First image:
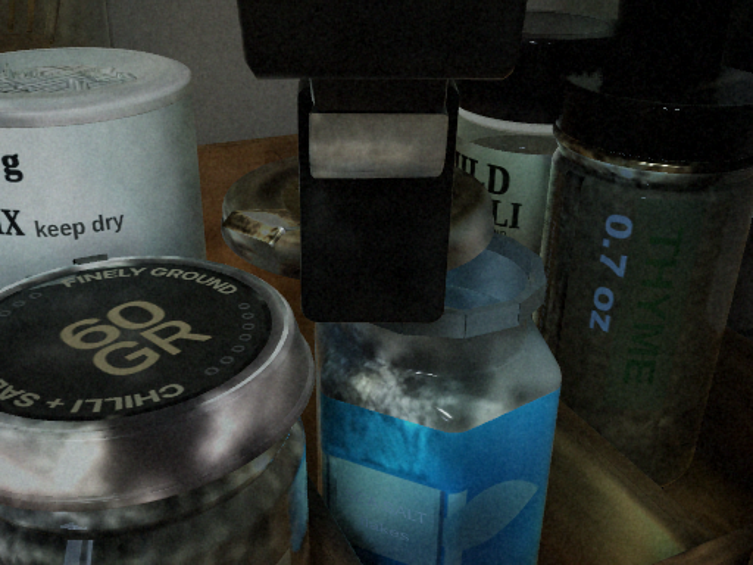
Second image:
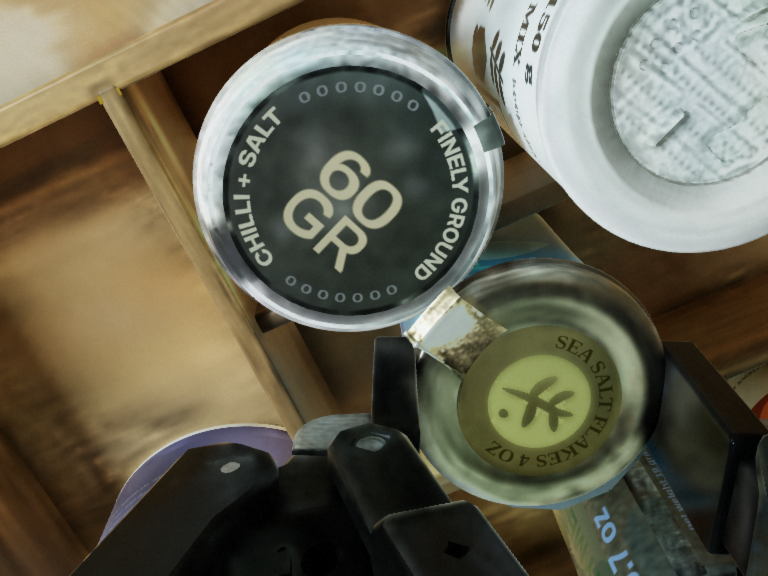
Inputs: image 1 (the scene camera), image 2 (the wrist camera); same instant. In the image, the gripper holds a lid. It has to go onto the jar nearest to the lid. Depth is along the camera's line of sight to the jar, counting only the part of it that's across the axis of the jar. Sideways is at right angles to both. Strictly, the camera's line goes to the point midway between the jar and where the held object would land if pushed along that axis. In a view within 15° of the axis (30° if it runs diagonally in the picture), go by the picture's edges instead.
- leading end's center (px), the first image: (358, 223)
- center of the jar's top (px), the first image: (437, 262)
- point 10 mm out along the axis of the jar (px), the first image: (439, 216)
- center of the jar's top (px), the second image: (553, 423)
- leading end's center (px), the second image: (531, 380)
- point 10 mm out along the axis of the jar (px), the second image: (565, 448)
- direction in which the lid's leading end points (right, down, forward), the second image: [-0.04, -0.34, 0.94]
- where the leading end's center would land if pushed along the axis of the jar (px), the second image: (519, 355)
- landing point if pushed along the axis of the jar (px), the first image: (357, 280)

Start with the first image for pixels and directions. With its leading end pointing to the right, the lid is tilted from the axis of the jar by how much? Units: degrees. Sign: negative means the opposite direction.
0.4

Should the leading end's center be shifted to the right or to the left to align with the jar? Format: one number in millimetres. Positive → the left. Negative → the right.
-15.2

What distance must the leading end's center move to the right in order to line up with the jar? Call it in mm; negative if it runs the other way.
15.2

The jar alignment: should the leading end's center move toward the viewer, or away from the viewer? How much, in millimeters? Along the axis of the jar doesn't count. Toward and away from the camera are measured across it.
away, 8.8 mm

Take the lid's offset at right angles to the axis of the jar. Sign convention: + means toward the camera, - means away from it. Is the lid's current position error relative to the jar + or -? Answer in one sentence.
The error is +.

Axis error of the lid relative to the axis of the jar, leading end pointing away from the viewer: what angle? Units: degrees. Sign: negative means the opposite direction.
0.8

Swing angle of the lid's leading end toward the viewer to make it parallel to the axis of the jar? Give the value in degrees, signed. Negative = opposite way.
0.8
